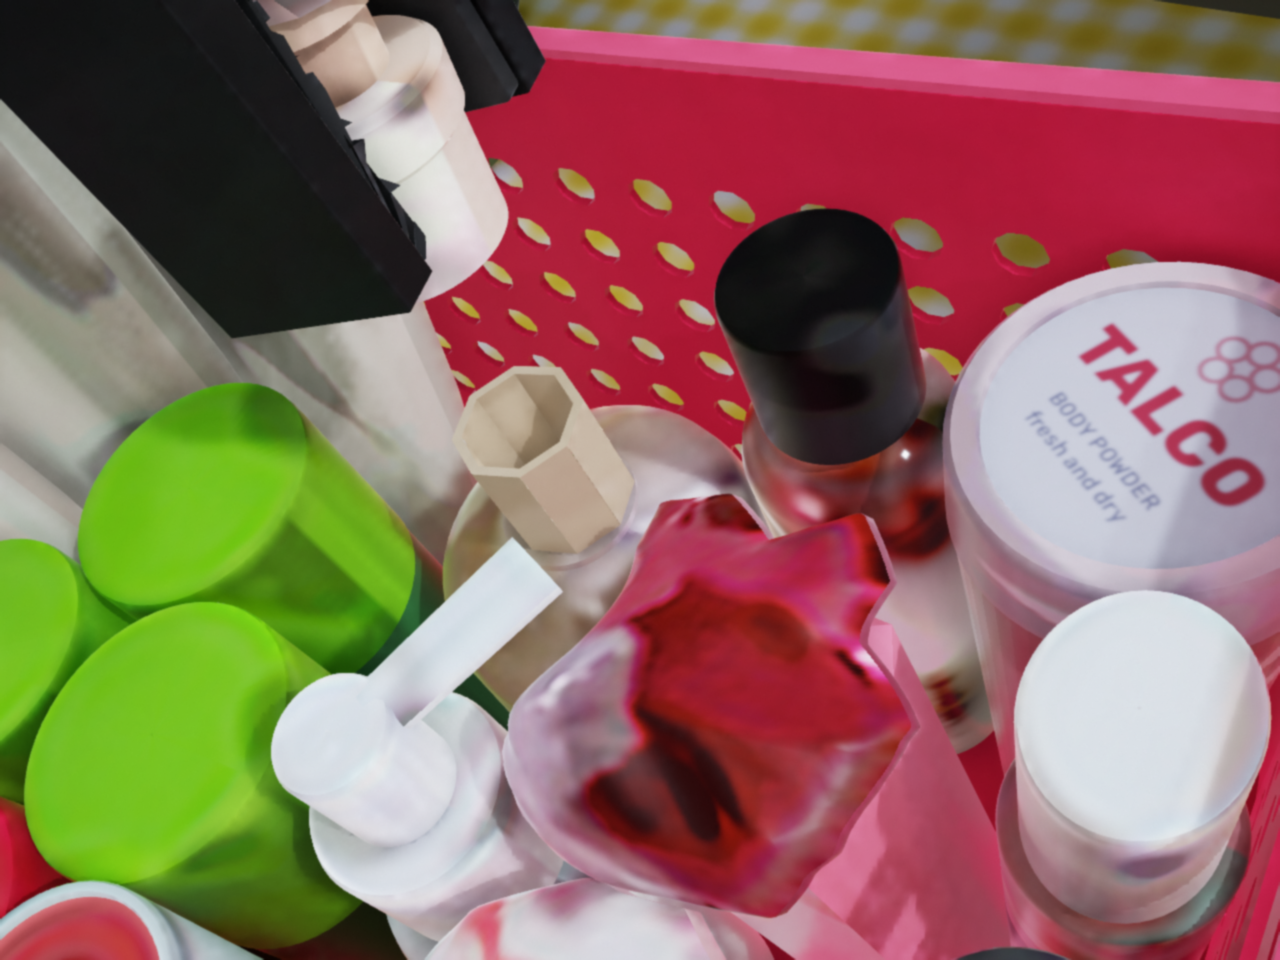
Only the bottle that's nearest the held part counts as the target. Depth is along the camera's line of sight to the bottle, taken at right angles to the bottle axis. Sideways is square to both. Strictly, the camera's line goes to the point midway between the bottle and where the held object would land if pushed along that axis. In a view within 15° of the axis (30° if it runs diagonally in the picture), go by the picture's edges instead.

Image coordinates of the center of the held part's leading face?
(423, 241)
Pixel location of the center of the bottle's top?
(517, 419)
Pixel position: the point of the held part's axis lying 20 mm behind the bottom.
(349, 115)
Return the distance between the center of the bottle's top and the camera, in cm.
18.4 cm
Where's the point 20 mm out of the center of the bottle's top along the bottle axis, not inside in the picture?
(455, 331)
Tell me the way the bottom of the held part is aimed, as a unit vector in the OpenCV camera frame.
[0.31, 0.60, 0.73]
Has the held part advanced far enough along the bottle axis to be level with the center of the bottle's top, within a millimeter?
no
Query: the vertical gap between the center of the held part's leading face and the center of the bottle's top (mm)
27.2
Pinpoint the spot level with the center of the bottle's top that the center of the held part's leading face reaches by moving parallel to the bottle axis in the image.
(509, 367)
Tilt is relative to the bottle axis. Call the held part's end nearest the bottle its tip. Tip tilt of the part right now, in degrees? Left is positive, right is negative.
+3°
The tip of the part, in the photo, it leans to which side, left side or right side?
left
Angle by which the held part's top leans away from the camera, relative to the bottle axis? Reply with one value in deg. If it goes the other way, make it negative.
+4
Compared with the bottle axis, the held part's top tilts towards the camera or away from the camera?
away
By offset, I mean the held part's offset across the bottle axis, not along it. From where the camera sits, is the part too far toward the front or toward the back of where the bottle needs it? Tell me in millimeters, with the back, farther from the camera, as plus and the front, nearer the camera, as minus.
+9.6 mm
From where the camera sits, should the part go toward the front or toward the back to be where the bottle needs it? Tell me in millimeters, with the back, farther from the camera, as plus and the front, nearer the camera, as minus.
-9.6 mm
